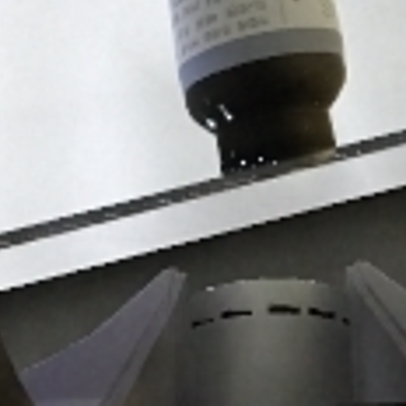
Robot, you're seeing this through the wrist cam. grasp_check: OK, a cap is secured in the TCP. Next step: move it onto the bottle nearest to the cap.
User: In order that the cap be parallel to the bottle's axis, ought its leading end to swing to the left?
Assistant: yes

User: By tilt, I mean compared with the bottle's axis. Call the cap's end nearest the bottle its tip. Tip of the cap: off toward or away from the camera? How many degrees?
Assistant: Away, 10°
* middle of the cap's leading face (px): [267, 303]
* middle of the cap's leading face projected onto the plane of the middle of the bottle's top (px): [246, 172]
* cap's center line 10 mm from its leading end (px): [269, 399]
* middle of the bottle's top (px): [280, 162]
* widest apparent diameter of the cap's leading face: 165 px
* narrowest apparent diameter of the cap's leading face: 48 px

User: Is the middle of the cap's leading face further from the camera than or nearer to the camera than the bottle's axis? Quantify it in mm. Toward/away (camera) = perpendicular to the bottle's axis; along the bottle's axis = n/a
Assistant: Unclear from this view: somewhere between 6.0 mm nearer and 5.0 mm further. A closer look or another angle would help.
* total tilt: 14°
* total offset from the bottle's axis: 4.9 mm
